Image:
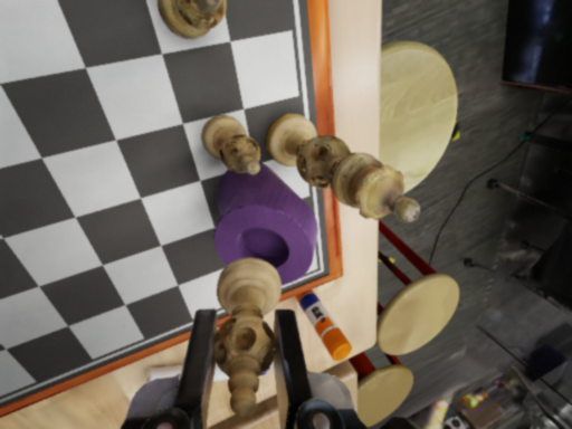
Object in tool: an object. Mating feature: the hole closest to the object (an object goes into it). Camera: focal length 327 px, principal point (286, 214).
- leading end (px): (249, 283)
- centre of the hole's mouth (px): (262, 249)
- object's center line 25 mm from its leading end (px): (247, 315)
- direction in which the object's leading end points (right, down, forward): [-0.07, -0.31, 0.95]
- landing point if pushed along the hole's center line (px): (268, 236)
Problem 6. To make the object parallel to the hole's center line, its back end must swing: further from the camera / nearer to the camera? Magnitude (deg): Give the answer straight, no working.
further, 20.1°
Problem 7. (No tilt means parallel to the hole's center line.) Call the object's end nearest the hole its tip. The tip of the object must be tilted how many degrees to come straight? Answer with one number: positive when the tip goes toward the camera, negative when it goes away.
+20.1°
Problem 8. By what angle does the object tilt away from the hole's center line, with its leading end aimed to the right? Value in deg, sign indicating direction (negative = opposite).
-8.9
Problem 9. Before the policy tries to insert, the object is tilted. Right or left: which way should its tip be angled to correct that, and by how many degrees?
Right, 8.9 degrees
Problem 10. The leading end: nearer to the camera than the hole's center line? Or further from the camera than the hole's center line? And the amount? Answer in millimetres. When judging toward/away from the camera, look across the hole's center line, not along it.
nearer, 11.1 mm
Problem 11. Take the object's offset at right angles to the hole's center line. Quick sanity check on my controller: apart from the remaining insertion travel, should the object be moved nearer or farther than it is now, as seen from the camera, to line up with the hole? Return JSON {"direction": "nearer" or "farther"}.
{"direction": "farther"}
